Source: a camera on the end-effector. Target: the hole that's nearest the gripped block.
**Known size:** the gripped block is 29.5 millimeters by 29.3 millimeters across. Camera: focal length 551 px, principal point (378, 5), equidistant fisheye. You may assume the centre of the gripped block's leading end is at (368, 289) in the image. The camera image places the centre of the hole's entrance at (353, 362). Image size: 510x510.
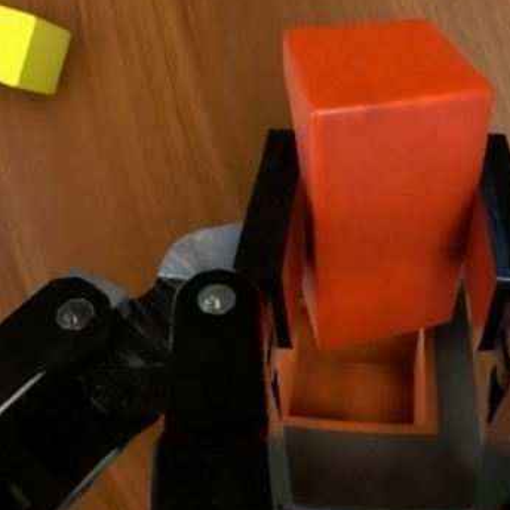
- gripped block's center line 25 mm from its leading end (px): (372, 211)
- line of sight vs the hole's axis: 33.1 degrees
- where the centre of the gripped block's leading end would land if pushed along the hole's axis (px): (367, 316)
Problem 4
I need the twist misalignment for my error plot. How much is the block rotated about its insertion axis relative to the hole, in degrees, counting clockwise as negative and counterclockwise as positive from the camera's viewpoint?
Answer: 18.9°
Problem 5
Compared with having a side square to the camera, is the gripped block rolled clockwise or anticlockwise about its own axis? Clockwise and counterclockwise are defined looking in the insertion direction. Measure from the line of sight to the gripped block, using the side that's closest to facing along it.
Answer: anticlockwise
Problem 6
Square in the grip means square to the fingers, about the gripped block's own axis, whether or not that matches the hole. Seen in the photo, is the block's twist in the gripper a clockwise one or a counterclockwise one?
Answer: It's a counterclockwise twist.
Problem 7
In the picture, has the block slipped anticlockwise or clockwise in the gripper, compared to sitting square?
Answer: anticlockwise
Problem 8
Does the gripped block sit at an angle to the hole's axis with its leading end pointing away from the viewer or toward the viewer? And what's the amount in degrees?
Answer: 1.3 degrees away
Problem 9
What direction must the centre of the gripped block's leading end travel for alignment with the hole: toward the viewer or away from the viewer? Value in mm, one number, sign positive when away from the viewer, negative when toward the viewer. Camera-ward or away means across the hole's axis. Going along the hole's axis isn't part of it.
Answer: -13.8
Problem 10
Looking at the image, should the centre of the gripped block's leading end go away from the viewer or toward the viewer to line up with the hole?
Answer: toward
